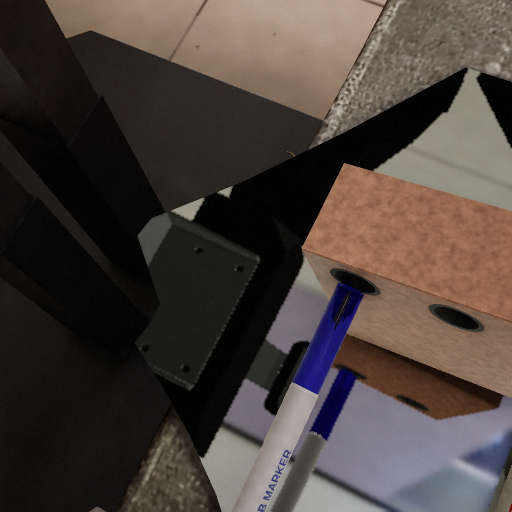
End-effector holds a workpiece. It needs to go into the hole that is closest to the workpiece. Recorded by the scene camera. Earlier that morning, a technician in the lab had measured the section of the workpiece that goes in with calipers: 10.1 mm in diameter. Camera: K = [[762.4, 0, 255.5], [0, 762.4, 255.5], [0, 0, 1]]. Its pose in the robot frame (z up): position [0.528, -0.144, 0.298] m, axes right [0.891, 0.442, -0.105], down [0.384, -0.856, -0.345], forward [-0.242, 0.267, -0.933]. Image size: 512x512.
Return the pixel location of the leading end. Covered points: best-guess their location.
[351, 288]
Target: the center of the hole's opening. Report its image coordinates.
[354, 282]
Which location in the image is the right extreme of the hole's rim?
[375, 291]
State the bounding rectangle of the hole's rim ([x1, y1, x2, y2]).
[334, 271, 375, 292]
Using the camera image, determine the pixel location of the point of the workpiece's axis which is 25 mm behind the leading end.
[321, 353]
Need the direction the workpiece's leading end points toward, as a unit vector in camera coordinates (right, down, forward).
[0.43, -0.89, 0.12]
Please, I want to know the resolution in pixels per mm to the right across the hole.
2.9
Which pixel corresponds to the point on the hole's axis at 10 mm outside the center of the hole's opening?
[343, 307]
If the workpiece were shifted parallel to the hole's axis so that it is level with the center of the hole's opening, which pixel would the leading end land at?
[353, 283]
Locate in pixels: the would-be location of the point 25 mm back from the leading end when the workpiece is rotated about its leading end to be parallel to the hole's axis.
[321, 352]
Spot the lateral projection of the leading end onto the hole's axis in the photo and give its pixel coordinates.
[352, 287]
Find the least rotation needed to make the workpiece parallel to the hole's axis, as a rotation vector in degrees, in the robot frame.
[-8, 0, 1]
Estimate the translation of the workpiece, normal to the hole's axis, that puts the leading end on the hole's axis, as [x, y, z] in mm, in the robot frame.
[0.5, 0.0, 2.3]
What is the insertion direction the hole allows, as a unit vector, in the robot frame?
[0.00, 1.00, 0.00]
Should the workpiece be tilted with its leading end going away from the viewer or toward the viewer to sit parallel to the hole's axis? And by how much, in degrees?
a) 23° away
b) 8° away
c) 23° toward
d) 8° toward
b
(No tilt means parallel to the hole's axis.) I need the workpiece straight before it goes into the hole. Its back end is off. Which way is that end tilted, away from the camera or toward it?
Away from the camera.
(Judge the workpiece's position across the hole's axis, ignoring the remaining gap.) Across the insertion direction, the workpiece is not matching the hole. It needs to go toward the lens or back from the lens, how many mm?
Toward the lens, 2 mm.
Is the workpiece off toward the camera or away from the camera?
away from the camera
